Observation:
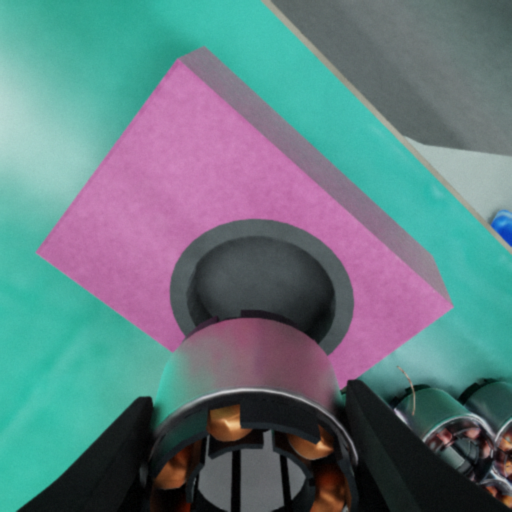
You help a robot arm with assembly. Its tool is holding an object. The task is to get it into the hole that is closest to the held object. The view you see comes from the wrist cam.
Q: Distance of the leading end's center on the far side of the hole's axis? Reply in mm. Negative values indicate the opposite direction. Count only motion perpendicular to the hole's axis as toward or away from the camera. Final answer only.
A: 0

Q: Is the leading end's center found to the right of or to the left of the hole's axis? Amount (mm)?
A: 1 mm right

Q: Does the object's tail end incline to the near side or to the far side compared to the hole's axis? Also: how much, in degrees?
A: 7° to the near side
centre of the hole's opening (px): [260, 303]
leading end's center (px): [248, 377]
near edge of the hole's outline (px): [272, 237]
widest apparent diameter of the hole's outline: 151 px
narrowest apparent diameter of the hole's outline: 126 px
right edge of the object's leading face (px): [324, 387]
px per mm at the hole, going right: 3.1
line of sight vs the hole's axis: 34°
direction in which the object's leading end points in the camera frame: [-0.02, -0.38, 0.93]

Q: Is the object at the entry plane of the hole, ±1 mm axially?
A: no
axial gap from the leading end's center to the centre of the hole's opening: 35 mm
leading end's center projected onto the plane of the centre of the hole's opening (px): [262, 305]
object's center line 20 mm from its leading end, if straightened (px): [237, 436]
